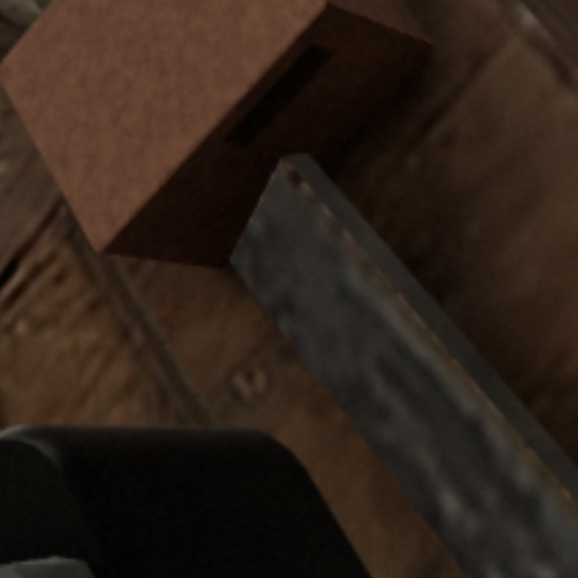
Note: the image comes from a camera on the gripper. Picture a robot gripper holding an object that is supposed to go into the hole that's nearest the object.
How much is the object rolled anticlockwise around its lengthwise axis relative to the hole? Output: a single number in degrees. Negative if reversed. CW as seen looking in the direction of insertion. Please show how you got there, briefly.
Across its leading end, its midline runs from (237, 248) to (294, 154)
Matched to the hole, that would run from (226, 248) to (305, 154)
So it's rolled about 14° anticlockwise
Answer: +14
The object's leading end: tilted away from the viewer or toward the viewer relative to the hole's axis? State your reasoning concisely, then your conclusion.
If it were straight, the object would be seen about 60° from end-on
It's seen about 62° from end-on
Its tail end leans 62 - 60 = 2° away from the viewer, so its leading end points toward the viewer
Answer: Toward
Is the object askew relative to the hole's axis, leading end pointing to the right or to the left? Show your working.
Leading end at (265, 202)
50 mm back along its center line: (469, 459)
If it were straight, that would be at (439, 478)
The difference has a component of 35.7 px to the right
At about 7.53 px/mm, that's 35.7 / 7.53 = 4.7 mm
Its tail end leans asin(4.7 / 50) = 5° that way, so its leading end points to the left
Answer: Left
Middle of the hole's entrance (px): (278, 97)
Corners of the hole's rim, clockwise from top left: (312, 43), (336, 51), (246, 148), (221, 142)
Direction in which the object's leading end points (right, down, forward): [-0.61, -0.69, 0.38]
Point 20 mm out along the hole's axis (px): (342, 193)
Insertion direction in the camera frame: [-0.53, -0.74, 0.42]
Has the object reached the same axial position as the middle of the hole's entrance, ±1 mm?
No
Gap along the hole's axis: 14.5 mm
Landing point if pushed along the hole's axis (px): (221, 131)
